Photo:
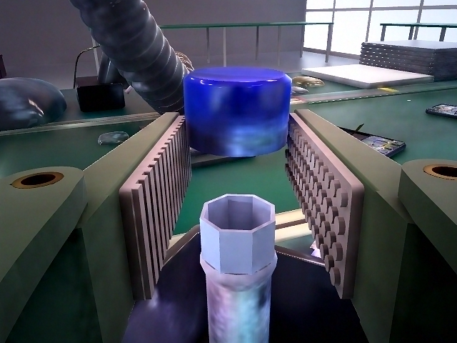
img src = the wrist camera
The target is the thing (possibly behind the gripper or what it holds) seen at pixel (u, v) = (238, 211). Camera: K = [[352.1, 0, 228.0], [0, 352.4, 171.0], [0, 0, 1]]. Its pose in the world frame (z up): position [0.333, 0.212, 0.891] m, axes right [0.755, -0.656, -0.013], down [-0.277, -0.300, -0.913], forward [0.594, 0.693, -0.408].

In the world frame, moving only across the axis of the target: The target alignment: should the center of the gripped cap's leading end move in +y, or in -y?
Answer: -y

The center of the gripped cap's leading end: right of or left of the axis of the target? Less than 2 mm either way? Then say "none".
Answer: none

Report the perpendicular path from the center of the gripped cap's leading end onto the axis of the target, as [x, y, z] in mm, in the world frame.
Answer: [-0.8, -1.8, 0.0]

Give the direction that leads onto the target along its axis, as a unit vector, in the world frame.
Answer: [0.00, 0.00, -1.00]

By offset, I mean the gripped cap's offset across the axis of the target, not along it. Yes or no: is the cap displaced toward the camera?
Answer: No

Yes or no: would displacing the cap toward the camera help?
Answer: Yes
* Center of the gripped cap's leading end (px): (236, 138)
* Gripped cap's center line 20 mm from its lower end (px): (237, 78)
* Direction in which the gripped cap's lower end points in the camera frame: [0.00, 0.91, 0.41]
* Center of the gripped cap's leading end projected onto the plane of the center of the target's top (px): (236, 208)
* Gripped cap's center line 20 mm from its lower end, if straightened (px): (236, 78)
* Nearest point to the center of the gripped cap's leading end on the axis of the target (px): (238, 140)
